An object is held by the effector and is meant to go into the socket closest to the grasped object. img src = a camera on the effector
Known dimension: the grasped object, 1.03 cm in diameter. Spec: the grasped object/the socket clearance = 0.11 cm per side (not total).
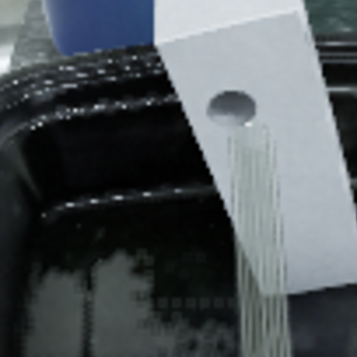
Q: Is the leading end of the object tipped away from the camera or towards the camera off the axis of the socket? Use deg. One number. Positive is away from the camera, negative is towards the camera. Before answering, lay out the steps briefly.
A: Leading end at [250, 135]
50 mm back along its center line: [261, 283]
If it were straight, that would be at [264, 286]
The difference has a component of 3.2 px towards the camera
At about 3.1 px/mm, that's 3.2 / 3.1 = 1.0 mm
Its rear end leans asin(1.0 / 50) = 1° that way, so its leading end points away from the camera
So: 1

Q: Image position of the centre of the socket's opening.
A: [231, 109]

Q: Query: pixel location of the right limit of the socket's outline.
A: [257, 107]

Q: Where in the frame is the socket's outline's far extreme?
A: [233, 127]

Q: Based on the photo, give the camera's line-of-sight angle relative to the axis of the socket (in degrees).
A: 38

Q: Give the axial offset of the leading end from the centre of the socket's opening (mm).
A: 13.5

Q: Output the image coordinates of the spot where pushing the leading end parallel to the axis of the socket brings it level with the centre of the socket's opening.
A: [247, 102]

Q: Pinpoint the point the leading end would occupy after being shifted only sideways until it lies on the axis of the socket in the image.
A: [234, 142]
